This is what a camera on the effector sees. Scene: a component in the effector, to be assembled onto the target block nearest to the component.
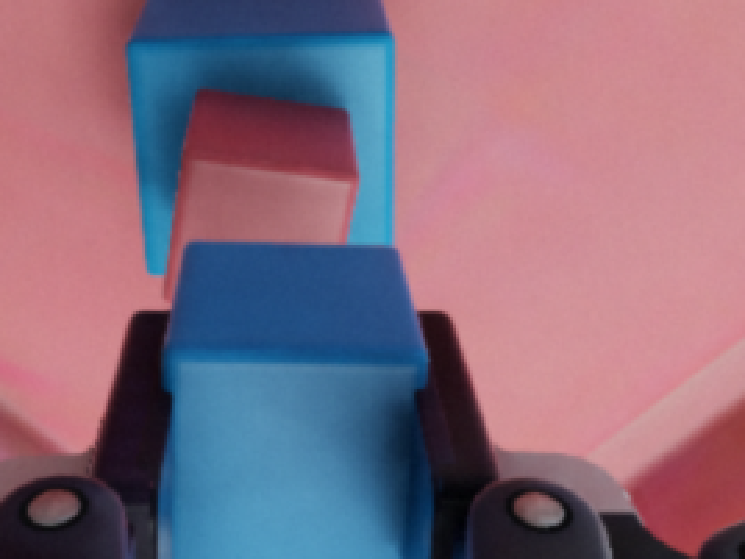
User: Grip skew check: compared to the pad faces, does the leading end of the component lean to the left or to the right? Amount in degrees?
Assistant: 0 deg
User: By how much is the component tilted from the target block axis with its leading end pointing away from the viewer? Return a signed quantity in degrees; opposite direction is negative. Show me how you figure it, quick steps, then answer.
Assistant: If it were straight, the component would be seen about 35° from end-on
It's seen about 29° from end-on
Its back end leans 35 - 29 = 6° toward the viewer, so its leading end points away from the viewer
So: 6
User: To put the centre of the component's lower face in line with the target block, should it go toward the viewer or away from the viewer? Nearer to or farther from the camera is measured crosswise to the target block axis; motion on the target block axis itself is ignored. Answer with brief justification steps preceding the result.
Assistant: Leading end at (288, 336), target block at (259, 242)
Gap along the axis ≈ 28.9 mm
Pushed straight on, it lands at (287, 232)
Its miss has a component of 10.3 px toward the viewer
Scale that way ≈ 5.34 px/mm
Offset = 10.3 / 5.34 = 1.9 mm
So: away
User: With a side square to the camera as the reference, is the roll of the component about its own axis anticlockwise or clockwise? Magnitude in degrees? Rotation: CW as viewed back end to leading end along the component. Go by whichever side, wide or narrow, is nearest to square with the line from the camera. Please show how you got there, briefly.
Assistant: Across its leading end, its midline runs from (182, 334) to (393, 338)
Square to the camera, that would run from (182, 339) to (393, 332)
So it's rolled about 3° clockwise
So: clockwise, 3 deg
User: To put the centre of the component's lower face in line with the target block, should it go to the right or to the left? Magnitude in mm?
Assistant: left, 4.7 mm
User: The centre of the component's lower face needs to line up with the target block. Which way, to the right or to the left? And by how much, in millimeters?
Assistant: left, 4.7 mm
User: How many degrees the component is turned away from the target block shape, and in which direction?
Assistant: 7° counterclockwise
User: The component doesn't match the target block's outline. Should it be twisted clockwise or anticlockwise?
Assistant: clockwise
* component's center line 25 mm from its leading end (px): (290, 446)
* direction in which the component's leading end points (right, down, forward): [-0.04, -0.27, 0.96]
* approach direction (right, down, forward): [-0.04, -0.36, 0.93]
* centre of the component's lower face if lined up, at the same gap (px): (254, 347)
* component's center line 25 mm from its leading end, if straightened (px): (289, 463)
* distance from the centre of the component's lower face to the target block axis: 5.0 mm
